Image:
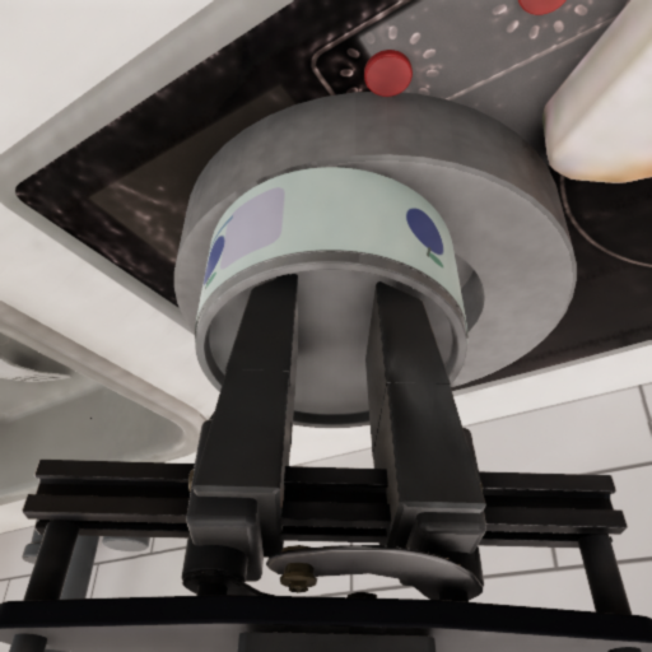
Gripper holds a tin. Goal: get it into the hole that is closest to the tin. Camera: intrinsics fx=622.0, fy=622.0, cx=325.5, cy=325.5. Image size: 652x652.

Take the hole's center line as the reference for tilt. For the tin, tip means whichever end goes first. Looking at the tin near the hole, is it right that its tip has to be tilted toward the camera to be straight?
Yes

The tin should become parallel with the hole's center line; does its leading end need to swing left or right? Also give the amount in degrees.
Right, 1°

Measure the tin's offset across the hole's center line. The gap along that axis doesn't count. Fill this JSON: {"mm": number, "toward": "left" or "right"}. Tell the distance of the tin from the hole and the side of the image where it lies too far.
{"mm": 11.3, "toward": "left"}

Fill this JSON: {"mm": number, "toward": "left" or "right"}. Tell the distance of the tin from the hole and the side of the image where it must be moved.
{"mm": 11.3, "toward": "right"}

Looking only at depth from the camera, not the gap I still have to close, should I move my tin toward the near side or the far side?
Toward the far side.

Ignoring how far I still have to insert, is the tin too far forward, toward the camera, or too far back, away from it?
It's too far forward.
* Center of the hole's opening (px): (371, 309)
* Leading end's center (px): (331, 268)
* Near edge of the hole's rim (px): (374, 233)
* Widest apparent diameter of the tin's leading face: 243 px
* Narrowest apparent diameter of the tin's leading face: 175 px
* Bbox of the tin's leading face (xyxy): [210, 167, 453, 343]
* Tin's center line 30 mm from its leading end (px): (330, 359)
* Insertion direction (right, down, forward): [0.02, -0.83, 0.56]
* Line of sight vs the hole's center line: 54°
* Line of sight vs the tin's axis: 45°
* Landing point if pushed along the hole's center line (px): (331, 253)
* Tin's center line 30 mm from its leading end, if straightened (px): (329, 366)
